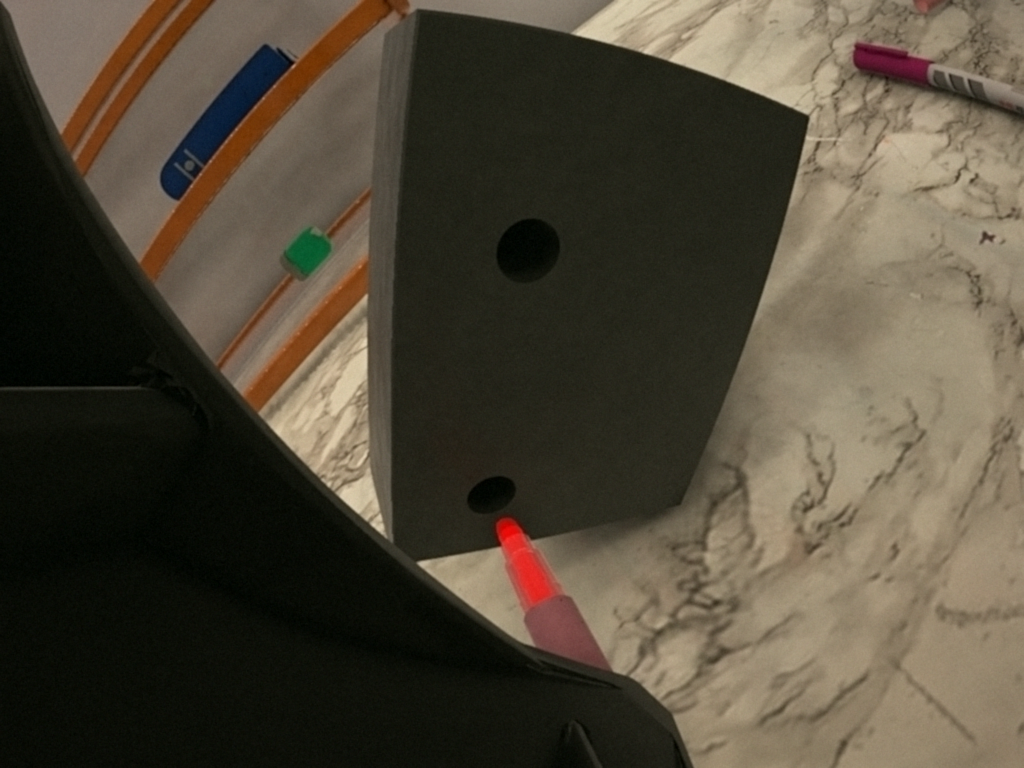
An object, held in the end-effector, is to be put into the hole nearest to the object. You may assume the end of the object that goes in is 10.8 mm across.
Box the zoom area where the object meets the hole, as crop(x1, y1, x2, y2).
crop(380, 430, 600, 650)
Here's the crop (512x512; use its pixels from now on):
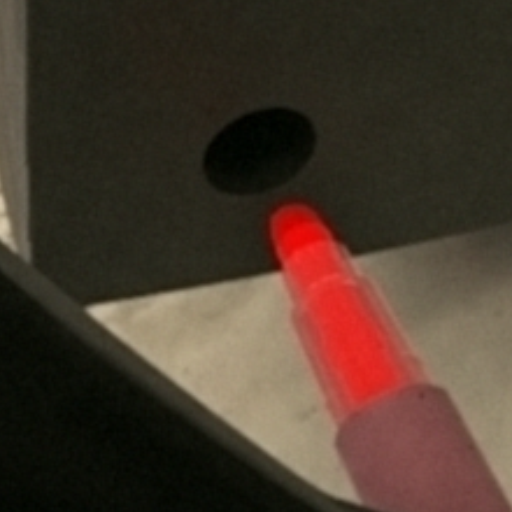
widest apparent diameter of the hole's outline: 120 px
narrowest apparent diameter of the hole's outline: 79 px

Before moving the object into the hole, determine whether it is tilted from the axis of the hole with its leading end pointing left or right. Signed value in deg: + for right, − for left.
0
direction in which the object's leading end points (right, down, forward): [-0.35, -0.52, 0.78]
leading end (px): [287, 209]
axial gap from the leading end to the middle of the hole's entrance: 2.8 mm
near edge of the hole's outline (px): [242, 115]

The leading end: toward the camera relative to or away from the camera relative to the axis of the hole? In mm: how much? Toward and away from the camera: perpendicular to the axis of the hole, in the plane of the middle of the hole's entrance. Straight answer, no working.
away, 6.3 mm

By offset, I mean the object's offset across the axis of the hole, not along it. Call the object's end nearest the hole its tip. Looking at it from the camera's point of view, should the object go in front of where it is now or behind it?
front

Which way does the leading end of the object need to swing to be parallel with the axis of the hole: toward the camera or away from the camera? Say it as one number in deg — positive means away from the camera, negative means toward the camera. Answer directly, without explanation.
0
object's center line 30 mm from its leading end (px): [411, 457]
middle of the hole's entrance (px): [260, 152]
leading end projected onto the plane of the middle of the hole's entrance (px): [278, 190]
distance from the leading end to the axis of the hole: 6.3 mm
